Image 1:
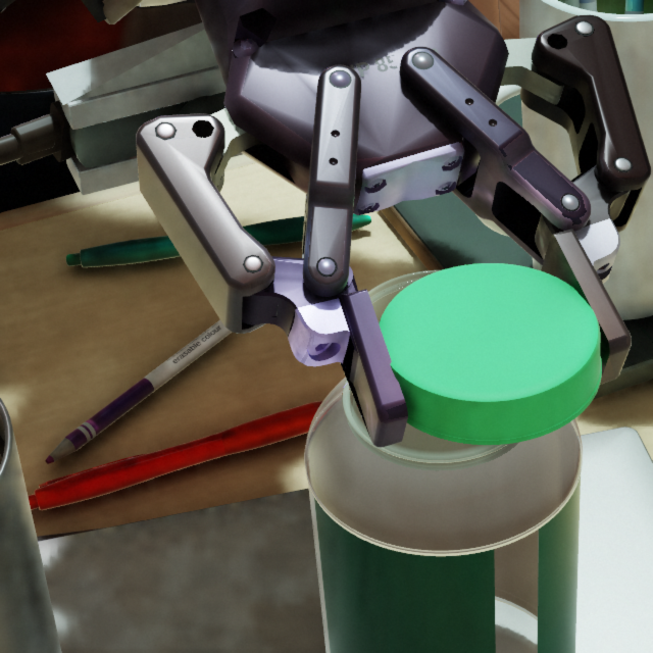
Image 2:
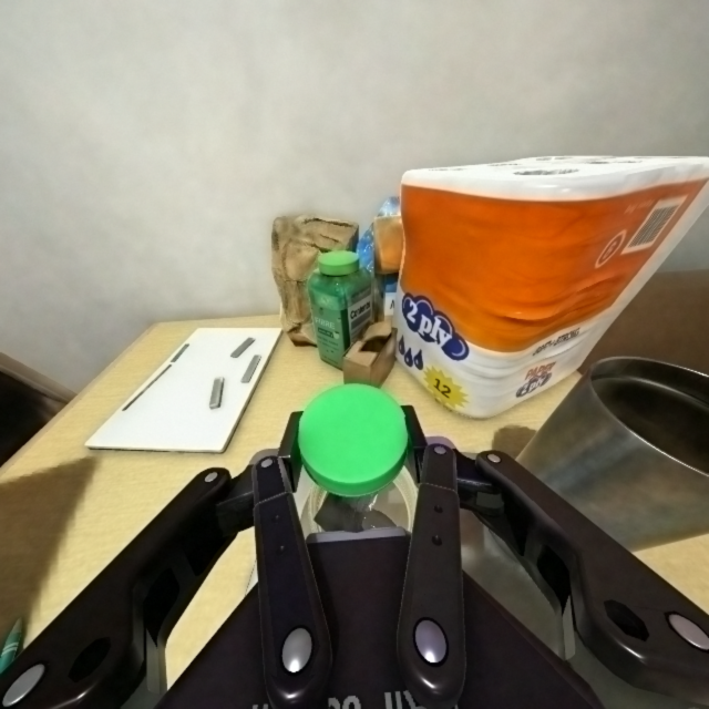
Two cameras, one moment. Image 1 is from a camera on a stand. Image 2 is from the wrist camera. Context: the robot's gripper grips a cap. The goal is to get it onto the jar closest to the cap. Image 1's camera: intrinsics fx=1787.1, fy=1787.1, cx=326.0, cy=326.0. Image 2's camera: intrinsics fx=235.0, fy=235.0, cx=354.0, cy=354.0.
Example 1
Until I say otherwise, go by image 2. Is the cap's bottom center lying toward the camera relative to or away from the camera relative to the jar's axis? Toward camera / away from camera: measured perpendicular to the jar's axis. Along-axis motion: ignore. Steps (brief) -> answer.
Image 2: bottom at x=353, y=437, jar at x=363, y=494
Image 1: bottom at x=488, y=368, jar at x=438, y=326
Let g be the gap along the axis, d the offset away from image 2's camera, and s the offset to the right in image 2
s ≈ -3.7 mm
In image 2 it looks 27.2 mm out along the axis: 0.32 g + 0.95 d + 0.04 s = 27.2
In image 1 it looks -11.6 mm out along the axis: 0.77 g - 0.6 d - 0.22 s = -11.6
Solving: g = 5.0 mm, d = 27.1 mm
Answer: Away
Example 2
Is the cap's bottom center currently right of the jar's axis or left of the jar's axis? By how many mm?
Left, 3.7 mm
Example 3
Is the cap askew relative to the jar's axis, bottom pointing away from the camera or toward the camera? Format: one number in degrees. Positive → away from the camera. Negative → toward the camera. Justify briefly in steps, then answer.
If it were straight, the cap would be seen about 30° from end-on
It's seen about 30° from end-on
Its tail end leans 30 - 30 = 0°
Answer: 0
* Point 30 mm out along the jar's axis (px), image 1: x=434, y=239
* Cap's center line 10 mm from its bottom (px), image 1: x=487, y=339
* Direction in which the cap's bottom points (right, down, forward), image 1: [0.07, 0.78, 0.63]
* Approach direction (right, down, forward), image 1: [0.07, 0.77, 0.63]
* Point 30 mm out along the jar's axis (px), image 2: x=363, y=466
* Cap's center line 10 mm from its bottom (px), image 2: x=352, y=428
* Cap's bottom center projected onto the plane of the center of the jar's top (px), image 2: x=353, y=442
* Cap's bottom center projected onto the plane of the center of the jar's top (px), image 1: x=488, y=382
